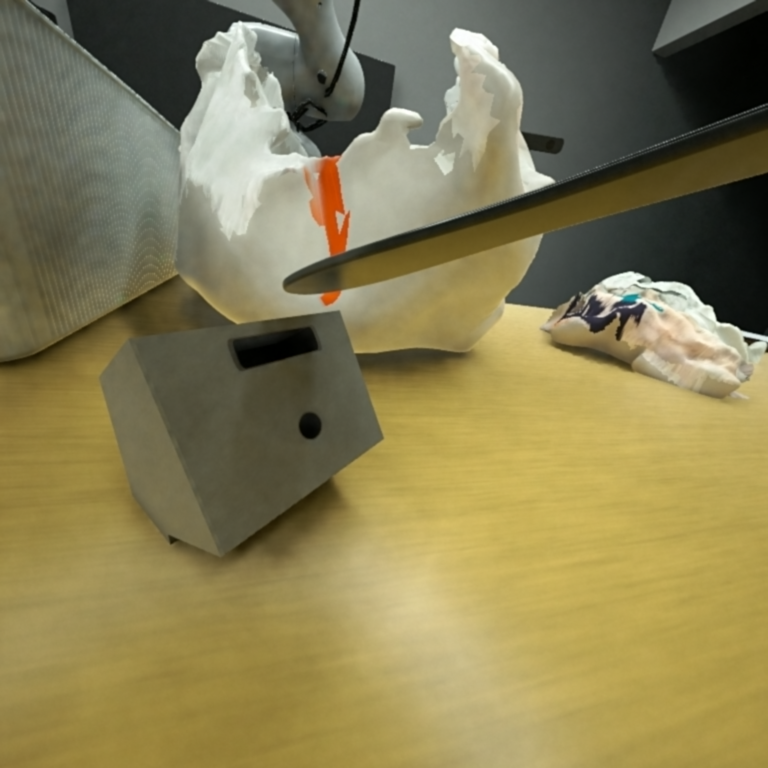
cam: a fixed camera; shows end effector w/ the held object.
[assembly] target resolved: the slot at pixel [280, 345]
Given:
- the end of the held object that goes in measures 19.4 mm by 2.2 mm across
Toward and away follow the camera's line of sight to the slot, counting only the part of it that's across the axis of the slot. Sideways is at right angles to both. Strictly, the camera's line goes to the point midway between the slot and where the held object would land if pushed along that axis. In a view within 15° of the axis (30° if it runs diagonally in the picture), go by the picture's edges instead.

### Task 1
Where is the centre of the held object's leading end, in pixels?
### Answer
(293, 290)
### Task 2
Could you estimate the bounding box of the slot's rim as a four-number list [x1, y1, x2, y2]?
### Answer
[230, 326, 319, 369]
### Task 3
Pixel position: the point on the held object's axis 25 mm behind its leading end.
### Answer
(358, 270)
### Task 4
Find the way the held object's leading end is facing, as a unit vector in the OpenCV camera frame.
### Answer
[-0.78, 0.00, 0.62]
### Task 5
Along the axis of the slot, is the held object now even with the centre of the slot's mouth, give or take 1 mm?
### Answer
Yes
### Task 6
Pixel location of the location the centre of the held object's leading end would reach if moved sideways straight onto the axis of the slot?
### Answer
(281, 344)
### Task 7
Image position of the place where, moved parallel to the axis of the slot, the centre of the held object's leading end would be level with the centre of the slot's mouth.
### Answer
(292, 291)
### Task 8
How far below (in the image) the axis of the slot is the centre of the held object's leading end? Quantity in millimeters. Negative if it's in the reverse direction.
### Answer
-10.3
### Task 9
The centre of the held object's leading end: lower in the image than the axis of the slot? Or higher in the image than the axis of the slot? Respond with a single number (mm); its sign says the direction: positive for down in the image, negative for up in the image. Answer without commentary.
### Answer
-10.3
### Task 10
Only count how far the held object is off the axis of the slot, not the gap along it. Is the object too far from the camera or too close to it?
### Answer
Too far from the camera, by 13.8 mm.
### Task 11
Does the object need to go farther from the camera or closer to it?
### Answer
Closer to the camera, by 13.8 mm.
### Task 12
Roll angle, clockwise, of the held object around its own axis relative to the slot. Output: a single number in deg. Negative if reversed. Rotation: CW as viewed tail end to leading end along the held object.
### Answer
9.2
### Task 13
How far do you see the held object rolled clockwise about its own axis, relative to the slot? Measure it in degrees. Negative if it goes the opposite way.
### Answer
9.2
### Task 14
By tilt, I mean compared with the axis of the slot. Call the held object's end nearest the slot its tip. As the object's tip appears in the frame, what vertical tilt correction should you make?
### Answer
Tip tilted down
